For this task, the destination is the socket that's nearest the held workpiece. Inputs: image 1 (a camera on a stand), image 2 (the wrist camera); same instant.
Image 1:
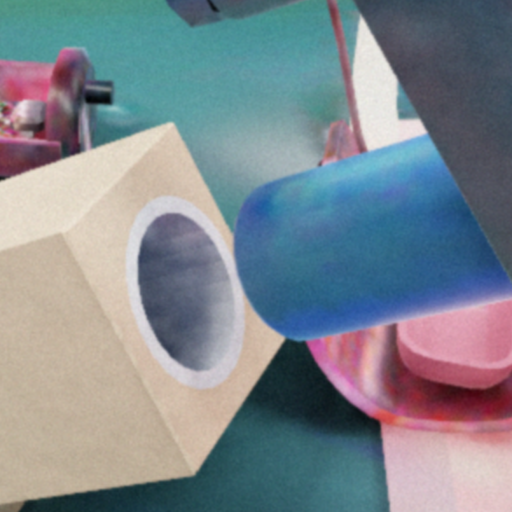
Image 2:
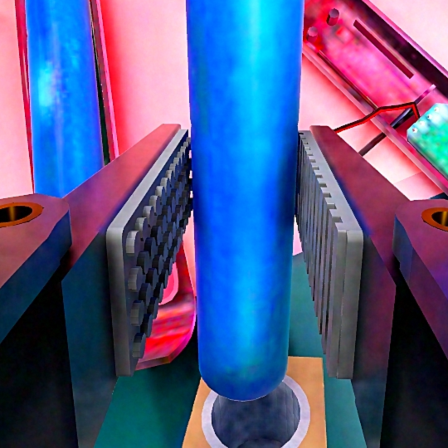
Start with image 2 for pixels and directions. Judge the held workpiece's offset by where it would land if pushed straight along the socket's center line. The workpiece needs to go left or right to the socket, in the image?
Right
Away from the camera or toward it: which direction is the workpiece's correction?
Toward the camera.
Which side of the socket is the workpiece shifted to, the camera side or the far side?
The far side, 0.8 mm.
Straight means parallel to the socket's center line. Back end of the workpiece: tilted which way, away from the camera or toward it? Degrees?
Toward the camera, 3°
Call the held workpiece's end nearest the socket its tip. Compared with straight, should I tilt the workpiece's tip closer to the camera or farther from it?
Closer to the camera.
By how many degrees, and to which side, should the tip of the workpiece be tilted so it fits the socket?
4° to the right
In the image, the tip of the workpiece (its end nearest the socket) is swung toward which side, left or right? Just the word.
left
